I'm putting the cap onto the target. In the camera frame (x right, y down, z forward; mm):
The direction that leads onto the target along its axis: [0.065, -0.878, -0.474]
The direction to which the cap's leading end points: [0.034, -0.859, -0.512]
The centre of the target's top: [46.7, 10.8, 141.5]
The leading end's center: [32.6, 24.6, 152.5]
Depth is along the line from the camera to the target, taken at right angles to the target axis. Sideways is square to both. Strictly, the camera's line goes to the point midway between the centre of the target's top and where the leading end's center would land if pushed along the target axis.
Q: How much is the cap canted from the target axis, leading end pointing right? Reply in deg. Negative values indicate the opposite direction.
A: -1
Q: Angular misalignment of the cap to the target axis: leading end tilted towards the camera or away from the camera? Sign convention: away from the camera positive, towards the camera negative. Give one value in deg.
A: -3
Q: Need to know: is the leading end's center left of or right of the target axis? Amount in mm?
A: left, 13.2 mm
